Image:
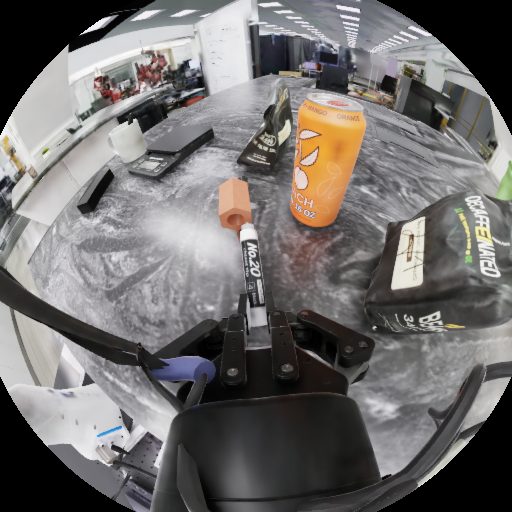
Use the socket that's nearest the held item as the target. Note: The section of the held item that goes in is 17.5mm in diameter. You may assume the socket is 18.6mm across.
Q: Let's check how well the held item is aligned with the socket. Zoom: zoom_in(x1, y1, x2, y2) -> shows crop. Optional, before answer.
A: zoom_in(190, 180, 290, 280)
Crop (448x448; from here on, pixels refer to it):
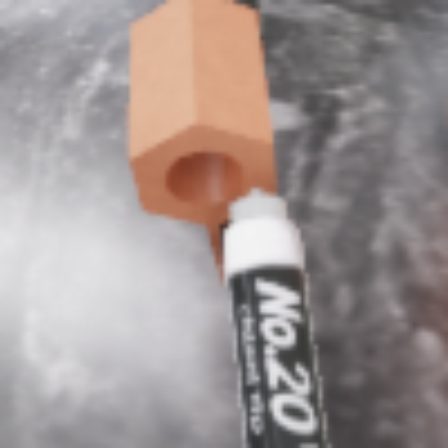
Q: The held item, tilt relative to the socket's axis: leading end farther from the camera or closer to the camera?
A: Closer
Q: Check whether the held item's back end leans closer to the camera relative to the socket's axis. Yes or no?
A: No
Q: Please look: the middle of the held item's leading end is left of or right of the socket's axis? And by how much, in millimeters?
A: 11.4 mm right
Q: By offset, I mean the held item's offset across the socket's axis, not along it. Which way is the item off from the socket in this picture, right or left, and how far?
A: Right, 11.4 mm
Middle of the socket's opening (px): (205, 178)
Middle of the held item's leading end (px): (255, 188)
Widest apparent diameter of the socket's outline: 80 px
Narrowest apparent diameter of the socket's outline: 53 px
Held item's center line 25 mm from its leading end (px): (268, 293)
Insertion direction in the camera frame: [-0.11, -0.85, 0.51]
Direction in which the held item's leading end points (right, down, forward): [-0.12, -0.97, 0.22]
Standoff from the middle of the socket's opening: 5.4 mm
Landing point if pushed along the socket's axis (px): (253, 171)
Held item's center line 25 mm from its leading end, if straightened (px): (265, 277)
